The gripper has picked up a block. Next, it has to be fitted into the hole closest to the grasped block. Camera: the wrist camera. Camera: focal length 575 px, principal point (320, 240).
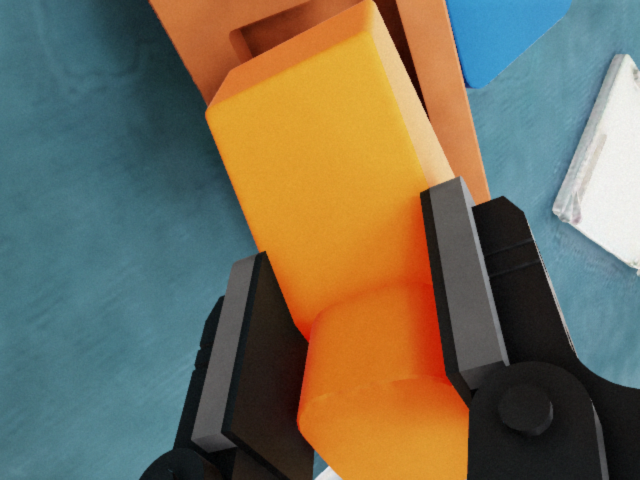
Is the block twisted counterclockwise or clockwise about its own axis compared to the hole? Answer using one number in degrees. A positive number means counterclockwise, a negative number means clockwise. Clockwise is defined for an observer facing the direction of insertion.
+8
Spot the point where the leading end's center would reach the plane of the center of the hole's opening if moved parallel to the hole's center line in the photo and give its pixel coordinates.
(365, 137)
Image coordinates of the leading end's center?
(367, 168)
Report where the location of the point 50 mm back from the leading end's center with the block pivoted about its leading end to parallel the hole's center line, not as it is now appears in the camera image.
(379, 353)
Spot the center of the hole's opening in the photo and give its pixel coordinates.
(356, 138)
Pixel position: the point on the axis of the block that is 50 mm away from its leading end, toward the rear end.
(354, 339)
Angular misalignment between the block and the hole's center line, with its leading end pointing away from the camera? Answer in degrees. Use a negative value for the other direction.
+4
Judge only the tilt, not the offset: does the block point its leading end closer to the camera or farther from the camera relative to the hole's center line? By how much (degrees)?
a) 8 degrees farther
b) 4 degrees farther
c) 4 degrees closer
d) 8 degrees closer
b
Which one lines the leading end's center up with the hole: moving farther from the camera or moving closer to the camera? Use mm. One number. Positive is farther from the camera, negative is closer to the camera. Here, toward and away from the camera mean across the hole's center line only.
+0.1
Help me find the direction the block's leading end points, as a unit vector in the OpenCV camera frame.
[0.11, -0.61, 0.78]
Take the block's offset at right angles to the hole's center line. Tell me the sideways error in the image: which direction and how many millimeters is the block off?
Right, 2.2 mm
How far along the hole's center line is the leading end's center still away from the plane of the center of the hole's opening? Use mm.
12.7 mm
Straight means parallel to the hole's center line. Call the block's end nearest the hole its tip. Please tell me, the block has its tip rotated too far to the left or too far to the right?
Too far to the right.
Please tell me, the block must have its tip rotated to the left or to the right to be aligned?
To the left.
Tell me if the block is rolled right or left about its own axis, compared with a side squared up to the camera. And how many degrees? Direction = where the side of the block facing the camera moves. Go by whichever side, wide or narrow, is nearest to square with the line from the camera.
left, 29 degrees
